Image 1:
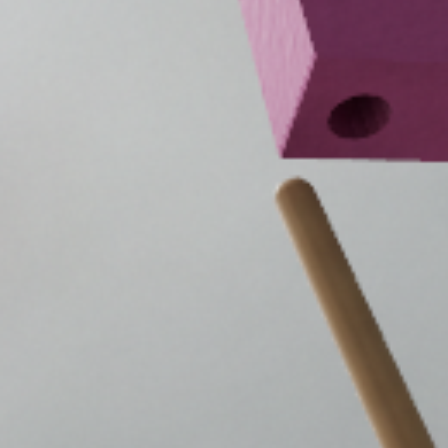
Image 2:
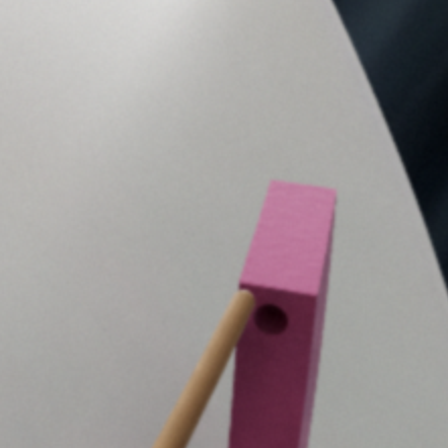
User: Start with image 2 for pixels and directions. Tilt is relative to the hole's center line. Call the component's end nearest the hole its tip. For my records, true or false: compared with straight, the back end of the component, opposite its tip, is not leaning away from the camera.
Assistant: False

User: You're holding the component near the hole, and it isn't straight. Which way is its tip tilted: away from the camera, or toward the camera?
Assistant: toward

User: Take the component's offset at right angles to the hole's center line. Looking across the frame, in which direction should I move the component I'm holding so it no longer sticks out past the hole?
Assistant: To the right.

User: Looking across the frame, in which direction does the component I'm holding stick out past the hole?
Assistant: To the left.

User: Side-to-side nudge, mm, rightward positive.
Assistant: 5.0 mm

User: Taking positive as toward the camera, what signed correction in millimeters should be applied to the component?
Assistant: -6.1 mm

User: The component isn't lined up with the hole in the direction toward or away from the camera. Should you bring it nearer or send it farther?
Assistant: Farther

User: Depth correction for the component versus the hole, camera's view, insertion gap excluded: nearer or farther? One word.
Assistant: farther

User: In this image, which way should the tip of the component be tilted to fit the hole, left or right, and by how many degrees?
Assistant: Left, 7 degrees

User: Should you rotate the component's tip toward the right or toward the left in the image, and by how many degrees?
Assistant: Toward the left, 7°
